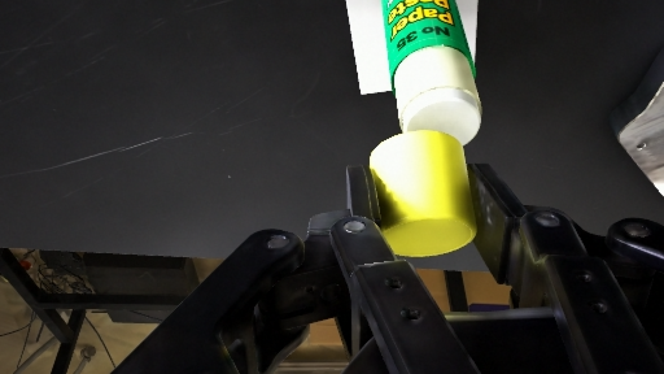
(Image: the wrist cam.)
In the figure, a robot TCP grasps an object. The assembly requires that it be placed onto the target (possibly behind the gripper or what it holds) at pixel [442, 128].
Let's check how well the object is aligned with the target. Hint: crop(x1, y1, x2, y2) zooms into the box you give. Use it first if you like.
crop(310, 40, 510, 240)
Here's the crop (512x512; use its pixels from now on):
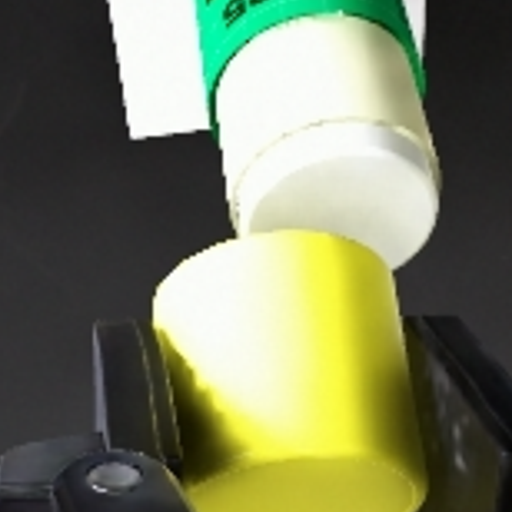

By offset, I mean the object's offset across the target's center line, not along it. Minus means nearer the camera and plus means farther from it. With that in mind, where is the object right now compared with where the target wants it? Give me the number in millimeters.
+4 mm

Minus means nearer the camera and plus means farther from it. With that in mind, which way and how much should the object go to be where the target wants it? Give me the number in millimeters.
-4 mm

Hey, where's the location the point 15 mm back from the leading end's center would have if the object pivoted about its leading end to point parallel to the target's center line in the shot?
(285, 390)

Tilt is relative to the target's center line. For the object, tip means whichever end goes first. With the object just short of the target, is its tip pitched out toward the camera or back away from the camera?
Out toward the camera

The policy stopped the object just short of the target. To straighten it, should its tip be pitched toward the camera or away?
Its tip should be pitched away from the camera.

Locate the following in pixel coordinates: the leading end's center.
(272, 299)

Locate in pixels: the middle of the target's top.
(339, 225)

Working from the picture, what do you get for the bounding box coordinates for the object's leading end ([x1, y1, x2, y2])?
[153, 230, 393, 359]

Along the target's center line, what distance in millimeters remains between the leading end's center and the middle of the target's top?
7 mm

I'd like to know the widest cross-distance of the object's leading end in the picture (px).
241

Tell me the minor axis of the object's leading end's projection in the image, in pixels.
126

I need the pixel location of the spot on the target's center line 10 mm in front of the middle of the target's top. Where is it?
(351, 282)

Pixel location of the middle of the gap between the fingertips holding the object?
(271, 389)

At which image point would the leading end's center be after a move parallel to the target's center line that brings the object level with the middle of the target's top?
(266, 260)
